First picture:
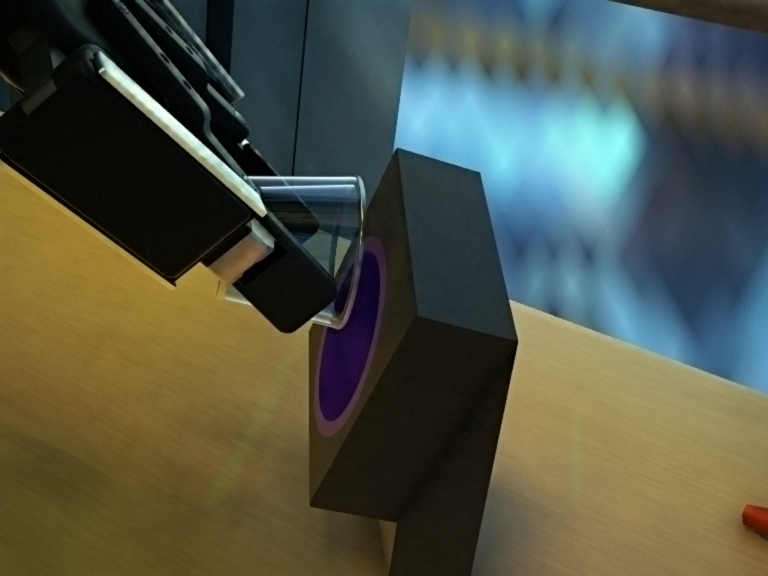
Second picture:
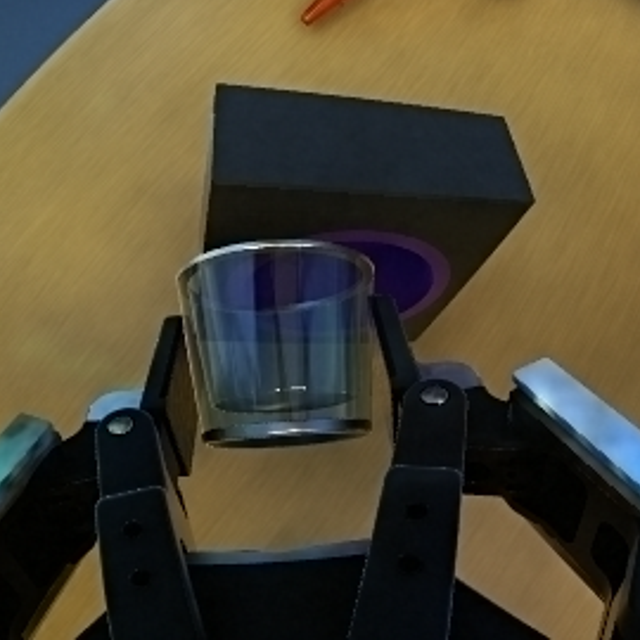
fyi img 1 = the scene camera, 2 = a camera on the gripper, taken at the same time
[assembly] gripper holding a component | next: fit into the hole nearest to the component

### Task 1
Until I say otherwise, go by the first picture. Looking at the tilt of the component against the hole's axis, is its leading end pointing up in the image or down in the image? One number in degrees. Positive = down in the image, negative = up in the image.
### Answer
-8

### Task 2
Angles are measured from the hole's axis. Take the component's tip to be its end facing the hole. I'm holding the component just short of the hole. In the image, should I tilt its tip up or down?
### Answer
Down

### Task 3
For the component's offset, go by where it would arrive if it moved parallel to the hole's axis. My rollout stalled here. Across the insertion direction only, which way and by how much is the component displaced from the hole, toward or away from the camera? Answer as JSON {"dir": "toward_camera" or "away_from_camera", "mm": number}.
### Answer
{"dir": "away_from_camera", "mm": 6}

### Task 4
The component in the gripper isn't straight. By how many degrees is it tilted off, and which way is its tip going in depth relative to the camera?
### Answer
4°, tip toward the camera

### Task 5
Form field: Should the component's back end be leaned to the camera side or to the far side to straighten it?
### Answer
The back end should be leaned 4° to the camera side.
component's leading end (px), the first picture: (348, 252)
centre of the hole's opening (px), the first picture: (347, 335)
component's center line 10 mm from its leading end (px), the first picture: (317, 248)
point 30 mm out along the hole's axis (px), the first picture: (255, 313)
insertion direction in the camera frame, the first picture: [0.93, 0.24, 0.29]
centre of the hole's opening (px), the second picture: (338, 292)
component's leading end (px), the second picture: (275, 279)
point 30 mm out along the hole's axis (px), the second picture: (350, 393)
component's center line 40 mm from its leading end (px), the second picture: (288, 440)
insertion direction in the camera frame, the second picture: [-0.11, -0.79, 0.60]
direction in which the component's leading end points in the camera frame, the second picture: [-0.11, -0.87, 0.48]
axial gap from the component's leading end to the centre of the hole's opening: 5 mm
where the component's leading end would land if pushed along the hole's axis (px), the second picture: (274, 262)
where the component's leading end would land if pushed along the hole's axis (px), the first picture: (362, 256)
